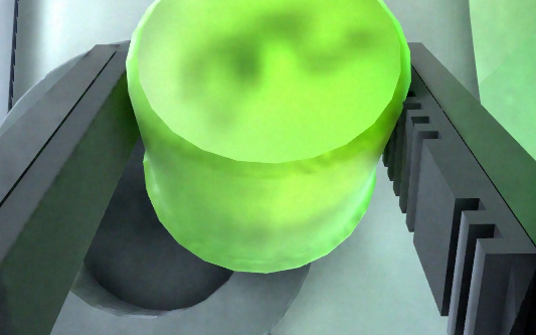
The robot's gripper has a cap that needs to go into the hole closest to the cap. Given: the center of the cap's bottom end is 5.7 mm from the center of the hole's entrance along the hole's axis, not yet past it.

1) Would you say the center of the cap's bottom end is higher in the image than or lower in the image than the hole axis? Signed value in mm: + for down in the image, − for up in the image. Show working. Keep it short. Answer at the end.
Leading end at (260, 164), hole at (145, 203)
Gap along the axis ≈ 5.7 mm
Pushed straight in, it lands at (261, 169)
Its miss has a component of 33.6 px up in the image
Scale that way ≈ 5.85 px/mm
Offset = 33.6 / 5.85 = 5.7 mm
Final answer: -5.7

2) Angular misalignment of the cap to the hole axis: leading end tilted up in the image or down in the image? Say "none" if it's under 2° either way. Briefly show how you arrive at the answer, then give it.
Leading end at (260, 164)
30 mm back along its center line: (255, 52)
If it were straight, that would be at (251, 125)
The difference has a component of 76.1 px up in the image
At about 8.05 px/mm, that's 76.1 / 8.05 = 9.5 mm
Its rear end leans asin(9.5 / 30) = 18° that way, so its leading end points down in the image
Final answer: Down

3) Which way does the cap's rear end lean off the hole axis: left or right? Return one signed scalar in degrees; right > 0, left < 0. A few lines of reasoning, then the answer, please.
Leading end at (260, 164)
30 mm back along its center line: (255, 52)
If it were straight, that would be at (251, 125)
The difference has a component of 2.7 px right
At about 8.33 px/mm, that's 2.7 / 8.33 = 0.3 mm
Its rear end leans asin(0.3 / 30) = 1° that way, so its leading end points left
Final answer: 1

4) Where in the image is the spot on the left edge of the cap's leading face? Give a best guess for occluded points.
(145, 164)

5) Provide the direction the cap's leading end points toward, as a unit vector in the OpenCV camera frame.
[0.00, 0.50, 0.87]
